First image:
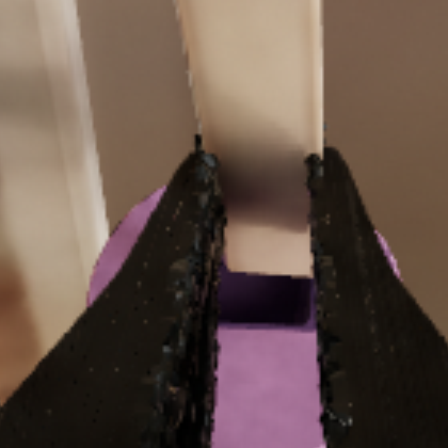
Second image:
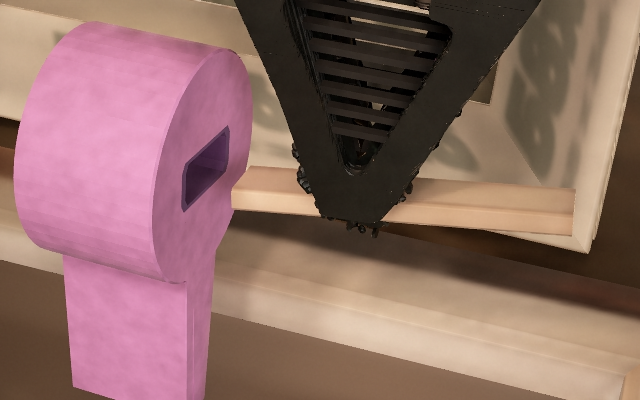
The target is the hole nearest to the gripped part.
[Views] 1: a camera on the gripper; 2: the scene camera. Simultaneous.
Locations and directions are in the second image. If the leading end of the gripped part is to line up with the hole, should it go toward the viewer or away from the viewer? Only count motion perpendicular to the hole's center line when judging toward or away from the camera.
Away

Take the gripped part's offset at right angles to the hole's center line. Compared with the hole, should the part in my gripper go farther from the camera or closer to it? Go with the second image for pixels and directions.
It should go farther from the camera.

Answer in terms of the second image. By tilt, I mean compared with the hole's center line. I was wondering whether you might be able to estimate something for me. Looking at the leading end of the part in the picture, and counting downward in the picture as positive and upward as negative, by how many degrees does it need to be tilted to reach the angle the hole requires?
-9.0°

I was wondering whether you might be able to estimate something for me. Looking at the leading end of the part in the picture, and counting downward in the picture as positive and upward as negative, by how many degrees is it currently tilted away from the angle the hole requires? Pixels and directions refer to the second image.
+9.0°

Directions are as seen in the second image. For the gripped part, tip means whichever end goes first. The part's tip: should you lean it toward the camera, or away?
away

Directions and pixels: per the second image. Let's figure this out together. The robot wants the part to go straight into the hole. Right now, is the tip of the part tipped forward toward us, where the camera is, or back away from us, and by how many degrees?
Forward toward us, 3.1 degrees.

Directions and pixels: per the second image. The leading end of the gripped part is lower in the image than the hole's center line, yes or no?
Yes

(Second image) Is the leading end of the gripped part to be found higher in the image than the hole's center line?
No
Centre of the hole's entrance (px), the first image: [248, 294]
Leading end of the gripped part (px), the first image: [275, 259]
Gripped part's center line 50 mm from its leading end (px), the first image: [259, 102]
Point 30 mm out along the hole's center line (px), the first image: [259, 201]
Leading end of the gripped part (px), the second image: [242, 186]
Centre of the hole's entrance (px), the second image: [206, 167]
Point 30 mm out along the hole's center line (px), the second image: [317, 194]
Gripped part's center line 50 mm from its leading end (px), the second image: [442, 202]
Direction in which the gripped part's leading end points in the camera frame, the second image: [-0.97, -0.08, 0.21]
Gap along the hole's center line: 11.7 mm
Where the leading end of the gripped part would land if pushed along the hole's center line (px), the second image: [199, 176]
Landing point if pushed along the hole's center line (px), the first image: [271, 293]

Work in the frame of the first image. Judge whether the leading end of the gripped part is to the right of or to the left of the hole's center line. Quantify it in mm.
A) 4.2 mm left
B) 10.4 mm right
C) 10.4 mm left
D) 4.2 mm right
D
